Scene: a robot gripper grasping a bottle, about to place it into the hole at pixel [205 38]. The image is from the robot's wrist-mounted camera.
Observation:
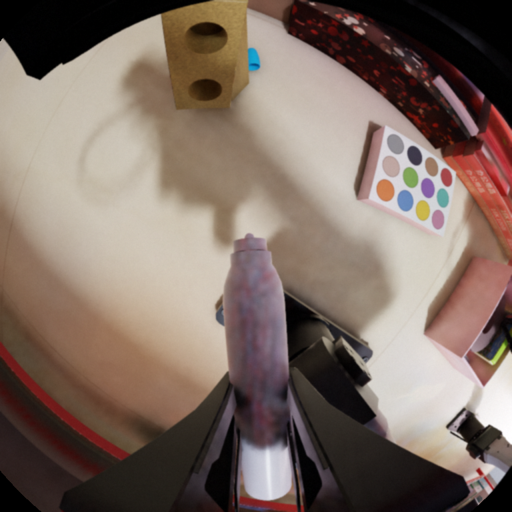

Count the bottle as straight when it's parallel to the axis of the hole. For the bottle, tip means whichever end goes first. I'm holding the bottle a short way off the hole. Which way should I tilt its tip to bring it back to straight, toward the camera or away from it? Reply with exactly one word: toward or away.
toward
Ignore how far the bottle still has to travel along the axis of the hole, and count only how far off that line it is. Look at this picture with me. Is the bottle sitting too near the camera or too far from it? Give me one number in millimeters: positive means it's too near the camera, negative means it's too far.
+4.0 mm
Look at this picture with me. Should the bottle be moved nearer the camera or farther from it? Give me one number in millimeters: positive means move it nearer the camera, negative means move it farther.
-4.0 mm
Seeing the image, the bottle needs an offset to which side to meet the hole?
The left
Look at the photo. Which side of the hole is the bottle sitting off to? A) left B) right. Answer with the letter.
B
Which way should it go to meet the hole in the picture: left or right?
Left
